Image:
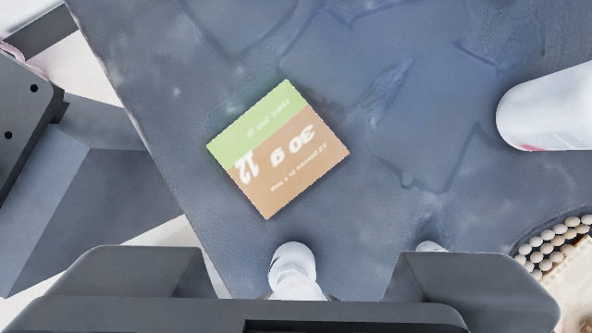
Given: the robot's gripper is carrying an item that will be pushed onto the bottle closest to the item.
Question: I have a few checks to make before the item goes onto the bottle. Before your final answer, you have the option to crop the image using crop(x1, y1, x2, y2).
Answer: crop(260, 233, 360, 333)
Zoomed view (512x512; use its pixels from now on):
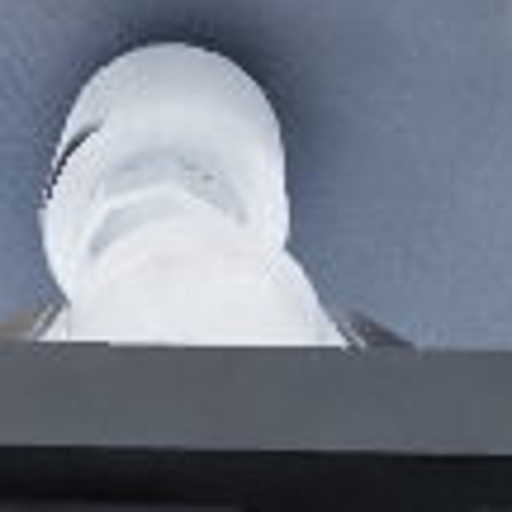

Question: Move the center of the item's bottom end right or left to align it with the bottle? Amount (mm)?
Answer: 4.6 mm left

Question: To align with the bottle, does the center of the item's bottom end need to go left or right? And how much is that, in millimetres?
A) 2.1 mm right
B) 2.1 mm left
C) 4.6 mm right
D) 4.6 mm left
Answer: D

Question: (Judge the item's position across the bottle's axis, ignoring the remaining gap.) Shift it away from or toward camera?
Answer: Away

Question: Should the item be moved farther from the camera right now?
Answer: Yes

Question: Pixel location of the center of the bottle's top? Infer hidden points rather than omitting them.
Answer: [158, 272]

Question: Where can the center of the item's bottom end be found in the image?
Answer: [195, 341]

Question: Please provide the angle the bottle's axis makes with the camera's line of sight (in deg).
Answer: 24

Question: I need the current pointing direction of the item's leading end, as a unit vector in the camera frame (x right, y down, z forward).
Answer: [0.02, 0.01, 1.00]

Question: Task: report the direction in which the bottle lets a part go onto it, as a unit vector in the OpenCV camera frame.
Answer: [0.02, -0.03, 1.00]

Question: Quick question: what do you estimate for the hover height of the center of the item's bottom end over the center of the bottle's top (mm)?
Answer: 24.4

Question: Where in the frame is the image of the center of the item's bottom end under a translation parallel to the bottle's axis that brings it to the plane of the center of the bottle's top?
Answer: [198, 241]
